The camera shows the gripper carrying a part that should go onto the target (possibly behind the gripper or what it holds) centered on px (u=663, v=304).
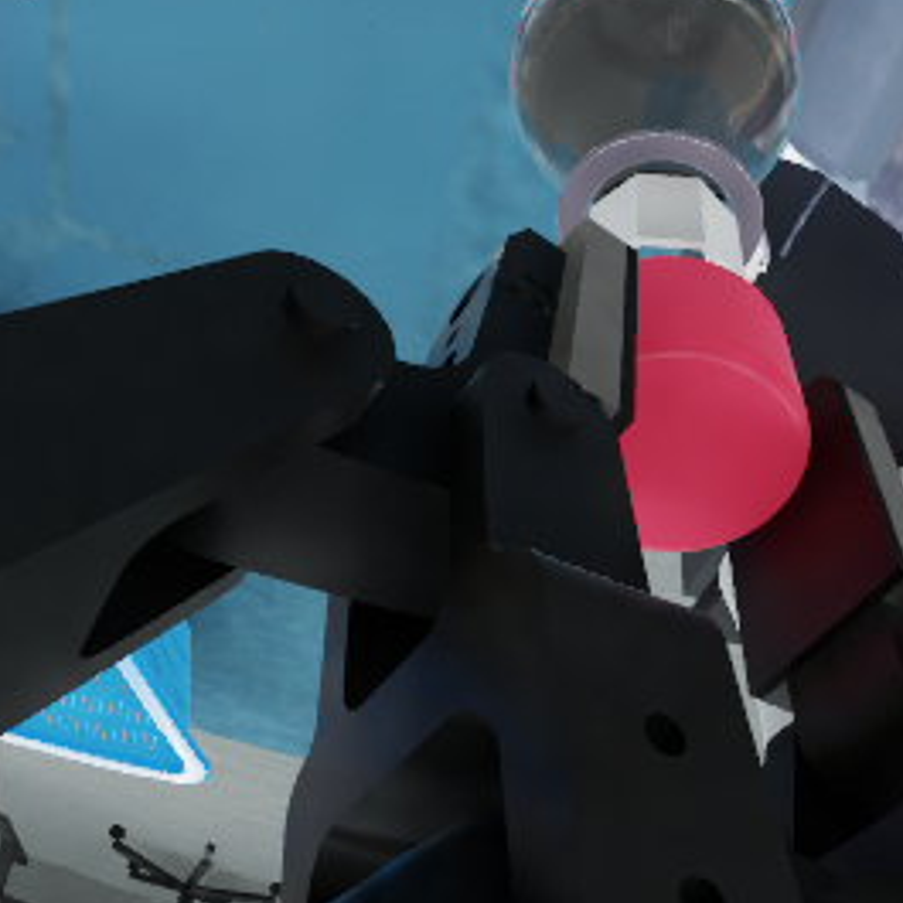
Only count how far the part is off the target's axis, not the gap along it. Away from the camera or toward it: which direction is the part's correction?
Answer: Away from the camera.
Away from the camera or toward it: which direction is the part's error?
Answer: Toward the camera.
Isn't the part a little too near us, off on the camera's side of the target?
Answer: Yes
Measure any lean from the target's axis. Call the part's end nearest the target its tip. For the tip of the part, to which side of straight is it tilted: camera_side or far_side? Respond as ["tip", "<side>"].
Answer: ["tip", "far_side"]
